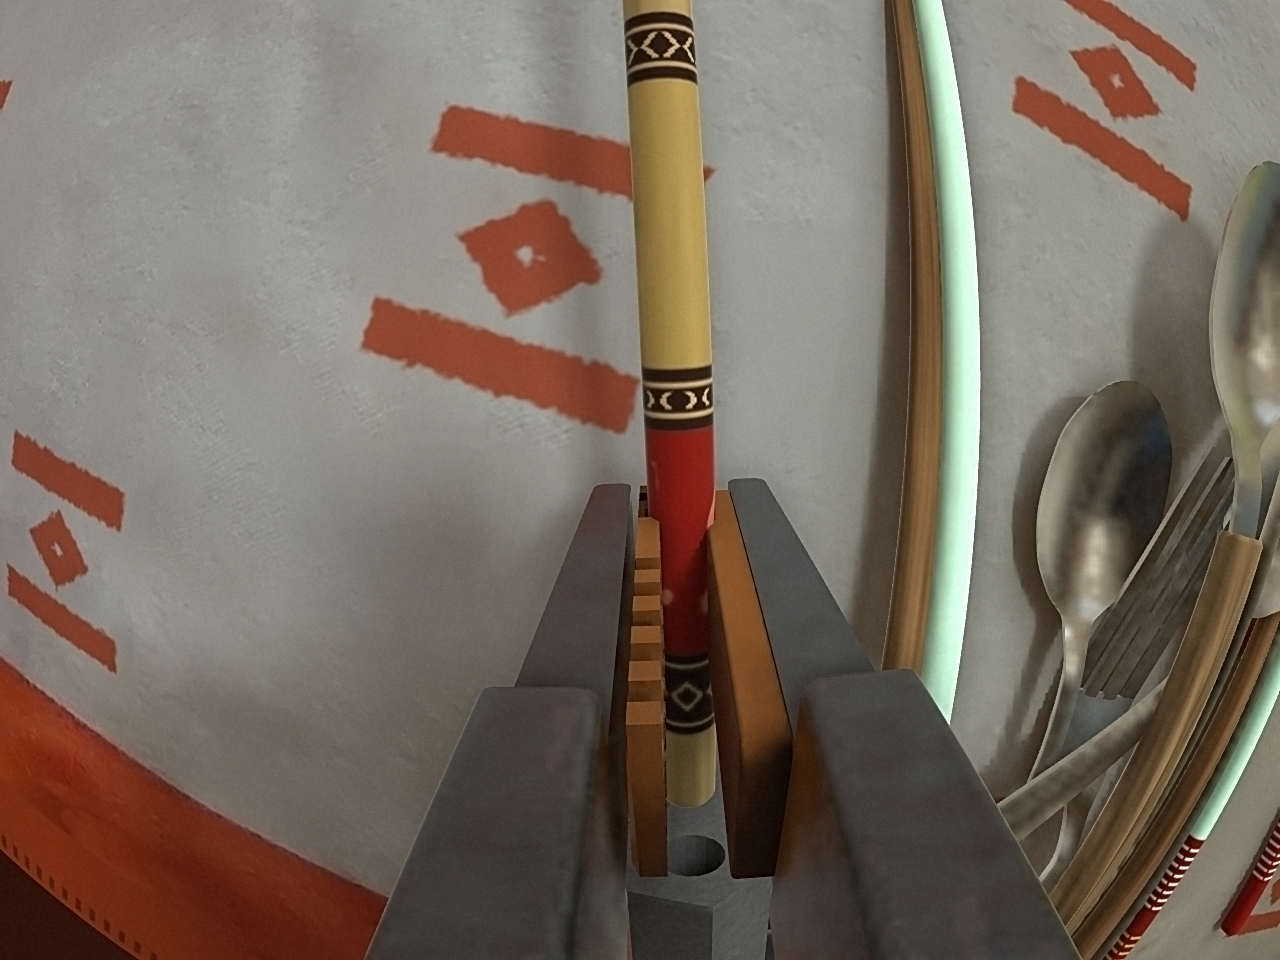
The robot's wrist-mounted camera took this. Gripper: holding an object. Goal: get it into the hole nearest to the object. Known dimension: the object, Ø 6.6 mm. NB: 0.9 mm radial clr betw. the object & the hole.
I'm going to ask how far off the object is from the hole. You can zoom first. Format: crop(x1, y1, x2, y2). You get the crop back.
crop(500, 590, 840, 930)
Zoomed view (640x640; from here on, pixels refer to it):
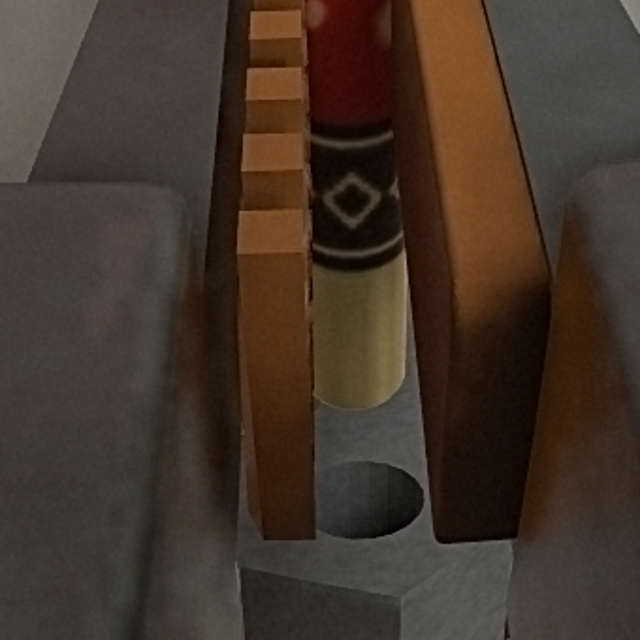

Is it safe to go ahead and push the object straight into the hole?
Not yet. Tilt the object's rear end 11° farther from the camera, pivoting on its leading end. Shift the object 3 mm closer to the camera. Then guide it straight in.
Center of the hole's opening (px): x=360, y=498
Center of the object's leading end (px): x=354, y=381
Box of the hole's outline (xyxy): [297, 461, 423, 539]
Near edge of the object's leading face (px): x=354, y=417
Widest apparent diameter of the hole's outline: 127 px
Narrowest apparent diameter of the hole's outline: 77 px
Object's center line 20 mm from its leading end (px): x=349, y=136
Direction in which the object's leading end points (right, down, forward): [0.05, 0.95, 0.30]
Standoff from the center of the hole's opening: 8 mm
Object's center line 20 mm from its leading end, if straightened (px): x=348, y=107
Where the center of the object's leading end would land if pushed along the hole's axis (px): x=355, y=470
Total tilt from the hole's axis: 11°
